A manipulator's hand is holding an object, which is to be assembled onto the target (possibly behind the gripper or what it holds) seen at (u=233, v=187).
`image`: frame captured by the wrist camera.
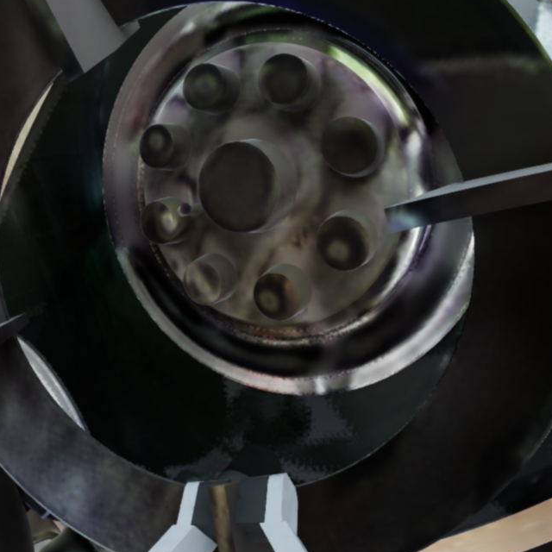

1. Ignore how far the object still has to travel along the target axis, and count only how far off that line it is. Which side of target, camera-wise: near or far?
Near.
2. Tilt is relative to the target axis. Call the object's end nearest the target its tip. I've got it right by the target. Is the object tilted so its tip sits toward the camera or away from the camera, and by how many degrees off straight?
Tip away from the camera, 16°
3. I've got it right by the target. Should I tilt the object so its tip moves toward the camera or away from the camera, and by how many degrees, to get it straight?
Tip toward the camera, 16°
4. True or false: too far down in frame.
True
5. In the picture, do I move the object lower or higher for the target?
Move it higher in the picture.
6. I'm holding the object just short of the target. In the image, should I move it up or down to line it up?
up
